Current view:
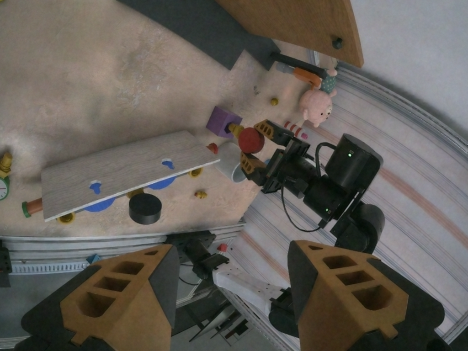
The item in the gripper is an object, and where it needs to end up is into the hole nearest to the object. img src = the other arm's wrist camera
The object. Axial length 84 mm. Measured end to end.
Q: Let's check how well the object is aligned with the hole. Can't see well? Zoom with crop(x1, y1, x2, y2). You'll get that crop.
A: crop(200, 80, 300, 180)
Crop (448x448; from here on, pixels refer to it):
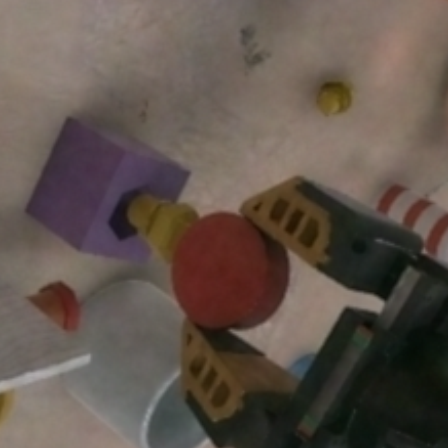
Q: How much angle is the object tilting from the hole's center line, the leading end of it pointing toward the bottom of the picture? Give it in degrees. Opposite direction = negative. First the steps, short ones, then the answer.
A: Leading end at [138, 207]
50 mm back along its center line: [214, 260]
If it were straight, that would be at [215, 258]
The difference has a component of 1.4 px toward the bottom of the picture
At about 2.37 px/mm, that's 1.4 / 2.37 = 0.6 mm
Its rear end leans asin(0.6 / 50) = 1° that way, so its leading end points toward the top of the picture
=> -1
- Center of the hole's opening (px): [133, 212]
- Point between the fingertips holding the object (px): [217, 263]
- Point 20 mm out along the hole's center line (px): [162, 232]
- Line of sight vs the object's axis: 51 degrees
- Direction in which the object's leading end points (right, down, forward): [-0.64, -0.57, 0.51]
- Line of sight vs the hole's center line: 50 degrees
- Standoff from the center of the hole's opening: 1.8 mm
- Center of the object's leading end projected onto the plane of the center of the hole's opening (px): [136, 206]
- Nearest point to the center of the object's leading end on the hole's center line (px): [136, 214]
